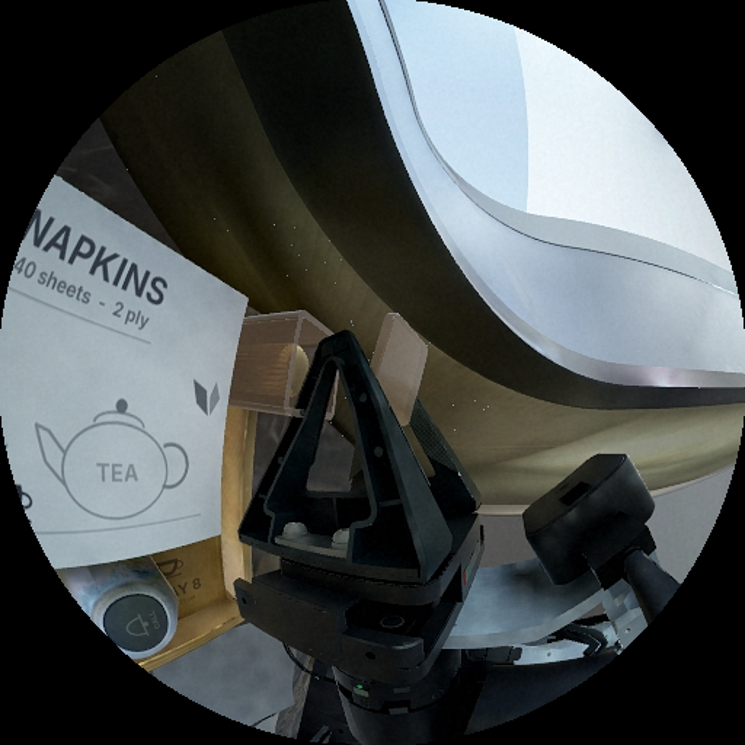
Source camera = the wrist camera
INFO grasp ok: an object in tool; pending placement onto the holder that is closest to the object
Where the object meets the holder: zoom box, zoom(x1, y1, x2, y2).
zoom(220, 210, 470, 460)
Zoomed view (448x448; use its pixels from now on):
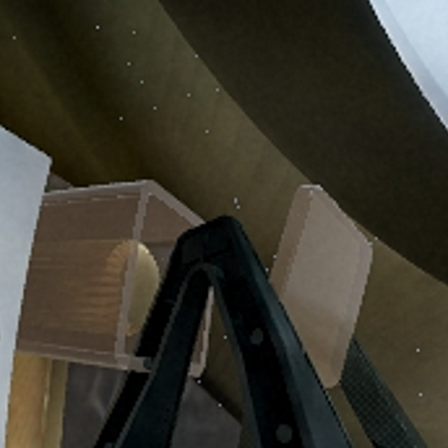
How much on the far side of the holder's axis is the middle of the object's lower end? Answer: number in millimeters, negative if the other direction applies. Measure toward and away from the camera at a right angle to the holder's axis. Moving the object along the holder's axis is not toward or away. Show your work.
Leading end at [314, 295], holder at [176, 288]
Gap along the axis ≈ 29.4 mm
Pushed straight on, it lands at [198, 291]
Its miss has a component of 21.4 px to the far side
Scale that way ≈ 1.99 px/mm
Offset = 21.4 / 1.99 = 10.8 mm
So: 10.8
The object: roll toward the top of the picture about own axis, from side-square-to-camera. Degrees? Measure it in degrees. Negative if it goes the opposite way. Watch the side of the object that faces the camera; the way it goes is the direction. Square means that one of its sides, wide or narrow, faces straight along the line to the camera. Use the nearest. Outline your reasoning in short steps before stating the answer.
Across its leading end, its midline runs from [291, 378] to [335, 216]
Square to the camera, that would run from [298, 378] to [329, 211]
So it's rolled about 11° toward the top of the picture
So: 11
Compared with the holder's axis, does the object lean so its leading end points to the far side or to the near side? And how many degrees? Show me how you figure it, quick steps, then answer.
If it were straight, the object would be seen about 77° from end-on
It's seen about 63° from end-on
Its back end leans 77 - 63 = 14° to the near side, so its leading end points to the far side
So: Far side, 14°
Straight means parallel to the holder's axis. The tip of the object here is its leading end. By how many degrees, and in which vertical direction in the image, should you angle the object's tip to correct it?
8° down
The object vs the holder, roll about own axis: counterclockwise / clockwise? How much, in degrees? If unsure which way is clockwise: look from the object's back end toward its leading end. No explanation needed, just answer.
Clockwise, 2°
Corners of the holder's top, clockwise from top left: [144, 172], [221, 234], [204, 378], [112, 369]
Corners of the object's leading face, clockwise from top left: [298, 177], [362, 246], [325, 386], [243, 366]
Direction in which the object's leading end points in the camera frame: [-0.83, -0.16, 0.53]
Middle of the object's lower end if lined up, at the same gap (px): [302, 292]
